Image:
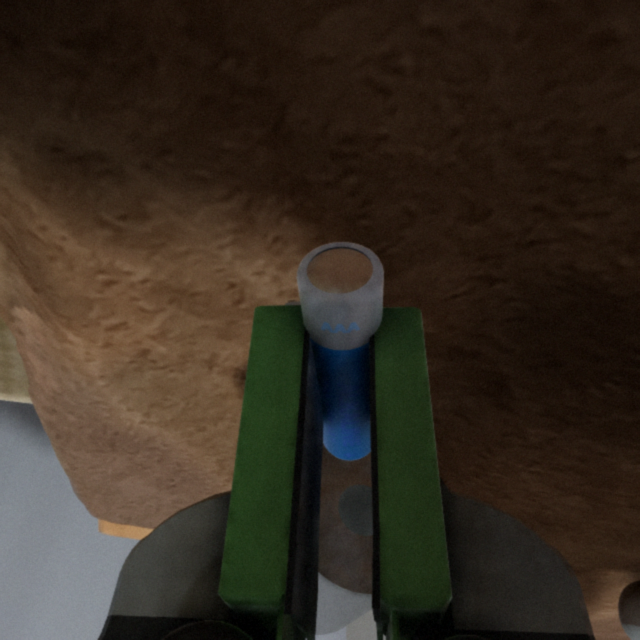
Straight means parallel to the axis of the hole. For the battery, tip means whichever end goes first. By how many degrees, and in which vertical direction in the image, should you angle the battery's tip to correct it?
1.7° down
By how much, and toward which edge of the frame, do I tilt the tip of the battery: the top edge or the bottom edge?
1.7° toward the bottom edge
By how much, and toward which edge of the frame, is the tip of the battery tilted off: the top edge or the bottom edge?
1.7° toward the top edge
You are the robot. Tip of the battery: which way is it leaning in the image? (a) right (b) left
a
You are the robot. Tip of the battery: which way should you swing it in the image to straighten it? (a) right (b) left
b
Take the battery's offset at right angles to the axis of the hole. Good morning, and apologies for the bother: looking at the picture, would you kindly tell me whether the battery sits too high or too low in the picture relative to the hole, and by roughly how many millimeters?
Too high, by 4.5 mm
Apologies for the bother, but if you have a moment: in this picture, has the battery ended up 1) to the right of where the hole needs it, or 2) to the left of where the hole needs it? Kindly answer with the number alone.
2
